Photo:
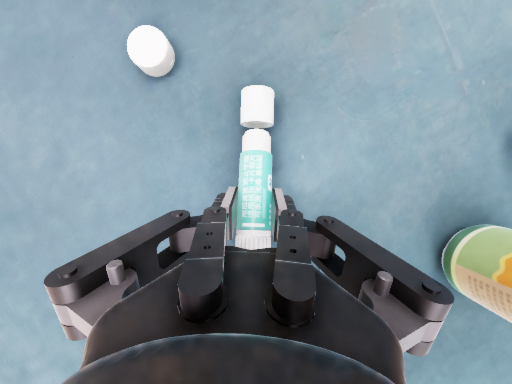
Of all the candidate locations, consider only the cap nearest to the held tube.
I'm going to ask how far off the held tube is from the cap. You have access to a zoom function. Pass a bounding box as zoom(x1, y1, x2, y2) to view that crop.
zoom(190, 100, 340, 250)
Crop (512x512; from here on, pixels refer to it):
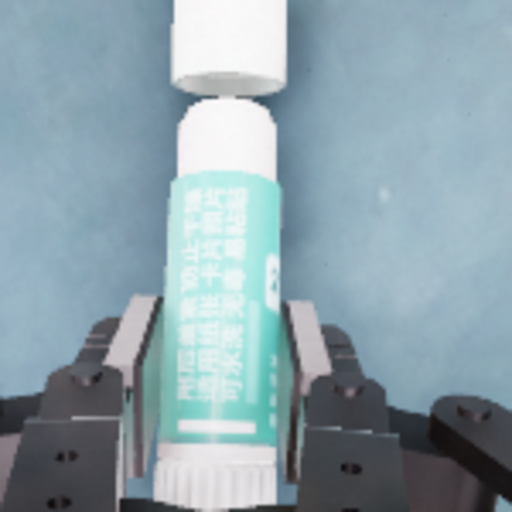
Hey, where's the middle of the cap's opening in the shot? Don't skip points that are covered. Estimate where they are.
(228, 85)
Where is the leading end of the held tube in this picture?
(228, 117)
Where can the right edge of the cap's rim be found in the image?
(277, 86)
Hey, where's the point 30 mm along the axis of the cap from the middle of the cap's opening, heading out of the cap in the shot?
(225, 219)
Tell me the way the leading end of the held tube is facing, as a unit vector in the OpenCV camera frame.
[0.03, -0.98, 0.18]
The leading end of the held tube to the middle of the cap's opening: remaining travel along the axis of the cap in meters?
0.0075 m
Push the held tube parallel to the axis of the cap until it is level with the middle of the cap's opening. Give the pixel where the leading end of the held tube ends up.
(229, 82)
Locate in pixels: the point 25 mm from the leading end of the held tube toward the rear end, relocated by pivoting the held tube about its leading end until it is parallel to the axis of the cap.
(225, 230)
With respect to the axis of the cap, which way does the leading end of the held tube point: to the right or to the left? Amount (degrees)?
right, 1 deg
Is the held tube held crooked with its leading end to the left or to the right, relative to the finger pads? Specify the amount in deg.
0 deg
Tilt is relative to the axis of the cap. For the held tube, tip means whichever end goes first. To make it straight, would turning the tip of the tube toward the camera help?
Yes
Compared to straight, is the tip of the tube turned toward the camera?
No
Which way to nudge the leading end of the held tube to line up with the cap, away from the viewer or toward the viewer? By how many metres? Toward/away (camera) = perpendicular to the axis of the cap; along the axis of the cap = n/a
Hard to tell from this view: somewhere between 0.0050 m toward and 0.0100 m away. I'd look again from closer, or from another side.
